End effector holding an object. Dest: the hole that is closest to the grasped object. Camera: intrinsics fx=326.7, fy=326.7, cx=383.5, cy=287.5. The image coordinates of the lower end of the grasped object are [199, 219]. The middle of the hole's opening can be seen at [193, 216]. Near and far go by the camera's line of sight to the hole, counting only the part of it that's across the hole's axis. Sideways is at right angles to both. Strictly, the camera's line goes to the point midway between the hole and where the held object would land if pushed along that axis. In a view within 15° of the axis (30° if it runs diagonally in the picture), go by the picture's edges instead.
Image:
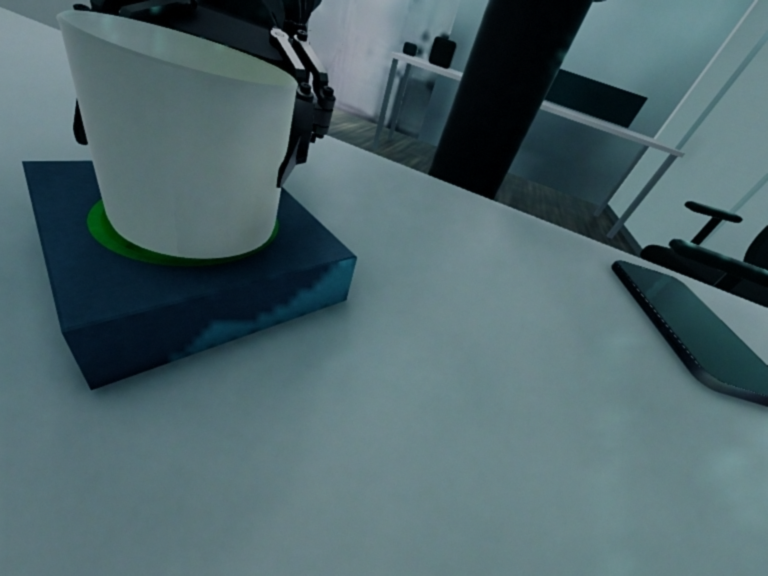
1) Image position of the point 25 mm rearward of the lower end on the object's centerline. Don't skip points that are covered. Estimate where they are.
[198, 174]
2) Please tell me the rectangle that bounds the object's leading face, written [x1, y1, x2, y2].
[110, 187, 272, 260]
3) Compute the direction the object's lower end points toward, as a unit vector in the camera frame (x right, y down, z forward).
[-0.30, 0.76, 0.57]
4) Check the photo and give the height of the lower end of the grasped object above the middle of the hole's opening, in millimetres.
2.3
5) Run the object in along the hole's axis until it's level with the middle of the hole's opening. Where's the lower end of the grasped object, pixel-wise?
[199, 223]
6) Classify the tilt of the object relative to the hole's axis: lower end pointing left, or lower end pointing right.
Left
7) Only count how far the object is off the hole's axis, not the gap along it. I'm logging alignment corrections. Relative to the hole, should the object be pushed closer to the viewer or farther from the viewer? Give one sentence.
It should be pushed farther from the viewer.
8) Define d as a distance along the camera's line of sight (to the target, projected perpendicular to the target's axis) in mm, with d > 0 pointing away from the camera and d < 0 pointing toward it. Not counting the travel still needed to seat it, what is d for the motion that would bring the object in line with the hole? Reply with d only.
6.7
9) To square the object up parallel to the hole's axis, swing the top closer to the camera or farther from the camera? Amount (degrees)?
0.5° closer
